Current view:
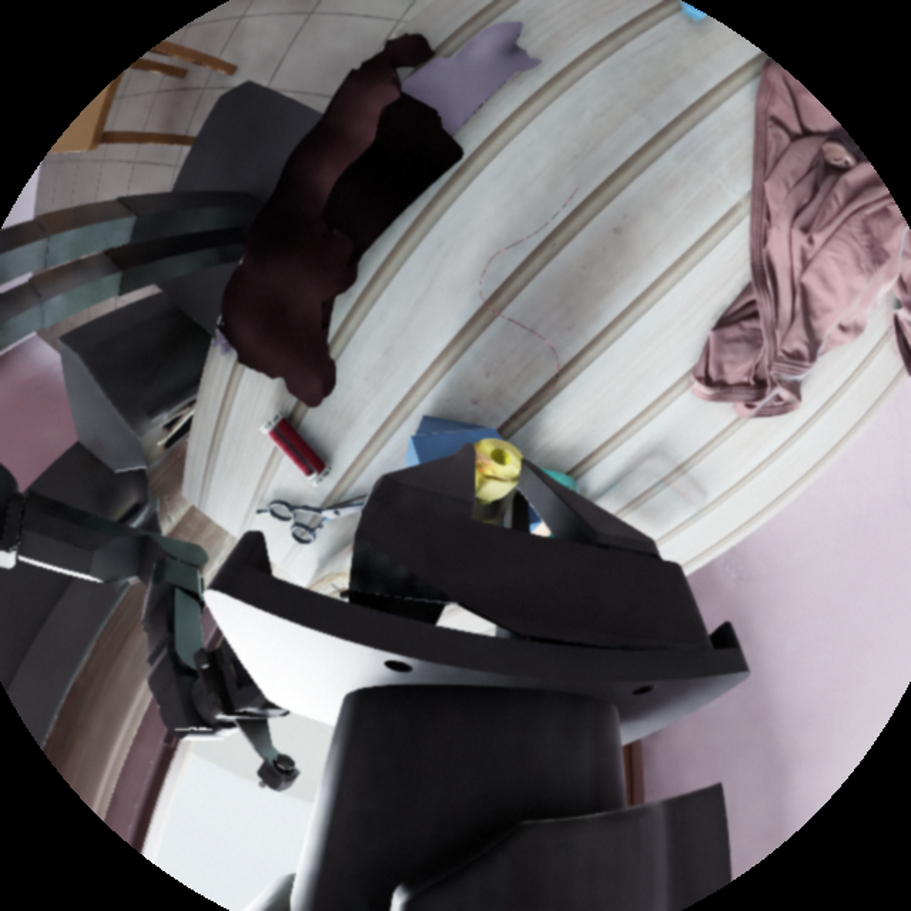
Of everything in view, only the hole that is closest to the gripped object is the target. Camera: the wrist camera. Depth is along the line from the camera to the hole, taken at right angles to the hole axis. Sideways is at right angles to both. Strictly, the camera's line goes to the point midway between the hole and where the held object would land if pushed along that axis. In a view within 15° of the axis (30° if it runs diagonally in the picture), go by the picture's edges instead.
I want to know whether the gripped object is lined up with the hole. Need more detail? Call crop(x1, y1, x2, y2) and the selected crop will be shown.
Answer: crop(410, 410, 560, 560)
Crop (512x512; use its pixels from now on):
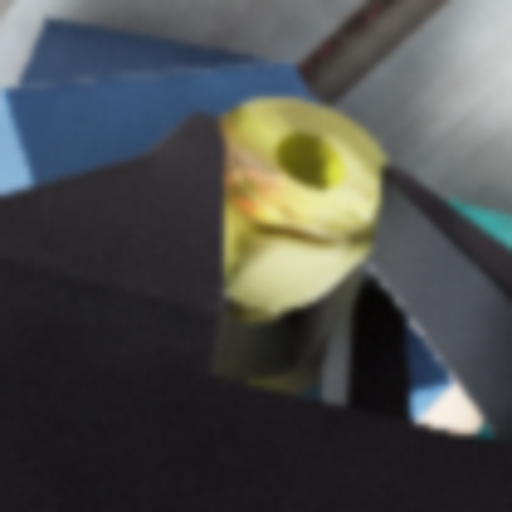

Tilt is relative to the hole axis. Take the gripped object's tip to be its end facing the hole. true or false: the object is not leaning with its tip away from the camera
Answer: true

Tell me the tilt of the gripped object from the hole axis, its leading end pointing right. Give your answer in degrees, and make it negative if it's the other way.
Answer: -1

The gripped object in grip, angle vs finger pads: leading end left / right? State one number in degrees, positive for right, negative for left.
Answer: -5

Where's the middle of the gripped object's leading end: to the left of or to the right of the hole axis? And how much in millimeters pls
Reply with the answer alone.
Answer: right, 1 mm
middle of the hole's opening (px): (232, 288)
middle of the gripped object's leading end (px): (242, 280)
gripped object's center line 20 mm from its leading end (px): (301, 177)
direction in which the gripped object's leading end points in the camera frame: [-0.29, 0.66, 0.70]
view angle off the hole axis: 37°
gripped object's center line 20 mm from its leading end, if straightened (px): (294, 184)
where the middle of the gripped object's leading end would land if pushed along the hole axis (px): (235, 292)
